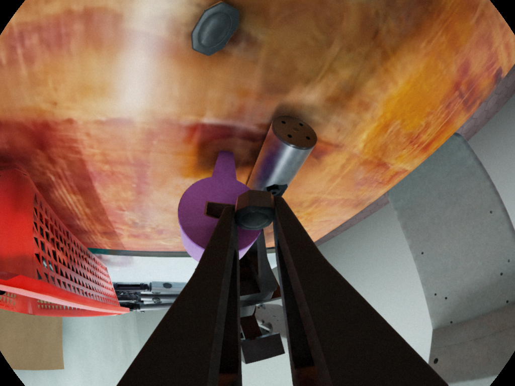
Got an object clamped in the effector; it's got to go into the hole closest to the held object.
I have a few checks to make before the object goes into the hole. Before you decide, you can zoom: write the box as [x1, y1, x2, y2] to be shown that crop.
[180, 170, 300, 290]
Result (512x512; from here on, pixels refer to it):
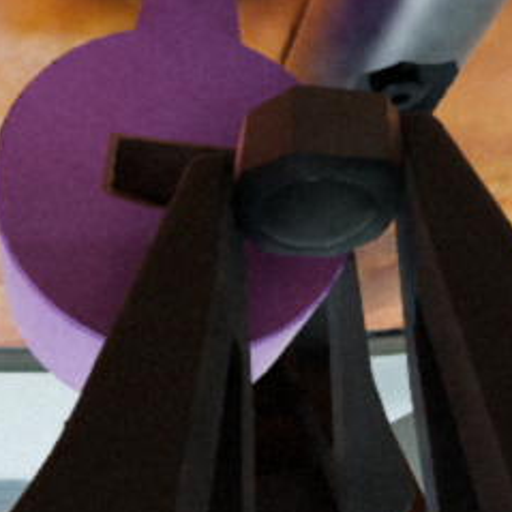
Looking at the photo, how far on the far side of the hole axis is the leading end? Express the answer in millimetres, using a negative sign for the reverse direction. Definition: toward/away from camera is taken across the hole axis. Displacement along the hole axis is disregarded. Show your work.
Leading end at (297, 226), hole at (178, 175)
Gap along the axis ≈ 14.1 mm
Pushed straight in, it lands at (267, 278)
Its miss has a component of 62.2 px to the near side
Scale that way ≈ 7.79 px/mm
Offset = 62.2 / 7.79 = 8.0 mm
=> -8.0
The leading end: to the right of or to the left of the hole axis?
right
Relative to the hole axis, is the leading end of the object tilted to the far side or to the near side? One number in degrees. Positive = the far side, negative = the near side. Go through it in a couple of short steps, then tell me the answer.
If it were straight, the object would be seen about 29° from end-on
It's seen about 23° from end-on
Its back end leans 29 - 23 = 6° to the near side, so its leading end points to the far side
=> 6
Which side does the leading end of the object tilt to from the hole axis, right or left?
right
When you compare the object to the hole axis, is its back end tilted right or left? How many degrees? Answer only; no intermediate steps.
left, 3 degrees
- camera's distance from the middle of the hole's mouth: 10.4 cm
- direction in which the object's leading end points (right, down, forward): [-0.19, 0.48, 0.86]
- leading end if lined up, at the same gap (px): (196, 112)
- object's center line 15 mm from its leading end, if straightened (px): (340, 152)
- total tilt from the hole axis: 7 degrees
